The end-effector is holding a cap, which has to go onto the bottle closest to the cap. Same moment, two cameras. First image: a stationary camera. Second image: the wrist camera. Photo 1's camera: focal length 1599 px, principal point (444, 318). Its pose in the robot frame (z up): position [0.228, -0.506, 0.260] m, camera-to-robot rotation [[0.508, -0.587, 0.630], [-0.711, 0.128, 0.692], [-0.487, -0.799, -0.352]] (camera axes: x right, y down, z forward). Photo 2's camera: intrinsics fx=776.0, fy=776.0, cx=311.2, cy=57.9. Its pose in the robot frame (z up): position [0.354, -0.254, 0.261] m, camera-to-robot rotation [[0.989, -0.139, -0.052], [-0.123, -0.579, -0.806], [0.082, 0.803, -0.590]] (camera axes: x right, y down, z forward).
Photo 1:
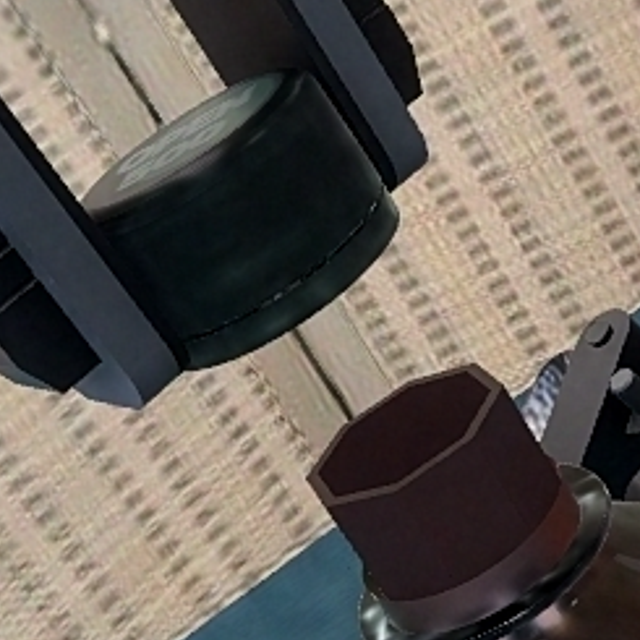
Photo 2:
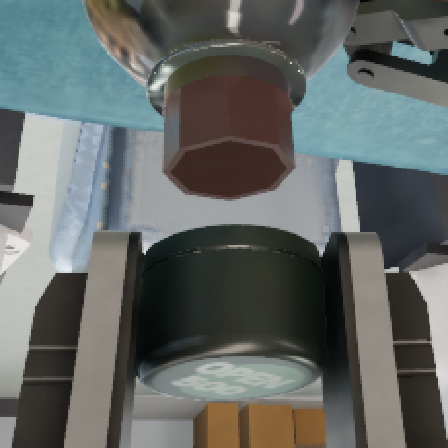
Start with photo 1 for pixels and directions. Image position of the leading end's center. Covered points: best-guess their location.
(283, 285)
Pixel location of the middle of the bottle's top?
(402, 432)
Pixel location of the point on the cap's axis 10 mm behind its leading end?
(231, 209)
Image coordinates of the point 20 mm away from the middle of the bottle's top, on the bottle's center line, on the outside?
(307, 283)
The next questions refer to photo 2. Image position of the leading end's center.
(232, 261)
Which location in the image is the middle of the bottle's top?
(229, 170)
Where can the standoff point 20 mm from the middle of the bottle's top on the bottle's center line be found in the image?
(231, 274)
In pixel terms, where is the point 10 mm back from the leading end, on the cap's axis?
(232, 321)
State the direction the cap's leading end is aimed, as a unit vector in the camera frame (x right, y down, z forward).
[-0.06, -0.80, 0.60]
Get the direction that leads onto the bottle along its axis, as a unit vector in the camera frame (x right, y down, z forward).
[-0.08, -0.80, 0.59]
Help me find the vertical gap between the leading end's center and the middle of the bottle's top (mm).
20 mm
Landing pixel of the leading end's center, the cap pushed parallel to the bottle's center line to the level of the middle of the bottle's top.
(230, 156)
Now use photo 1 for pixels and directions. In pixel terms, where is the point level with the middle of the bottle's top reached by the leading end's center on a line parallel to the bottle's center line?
(376, 429)
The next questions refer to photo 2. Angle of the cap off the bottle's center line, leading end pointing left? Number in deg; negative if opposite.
-1
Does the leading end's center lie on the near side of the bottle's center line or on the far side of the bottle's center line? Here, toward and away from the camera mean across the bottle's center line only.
Near side
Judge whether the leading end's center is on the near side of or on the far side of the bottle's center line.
Near side
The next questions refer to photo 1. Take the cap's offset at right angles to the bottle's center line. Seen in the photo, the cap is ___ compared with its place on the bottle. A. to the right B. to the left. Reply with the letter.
B
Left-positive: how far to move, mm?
-2 mm
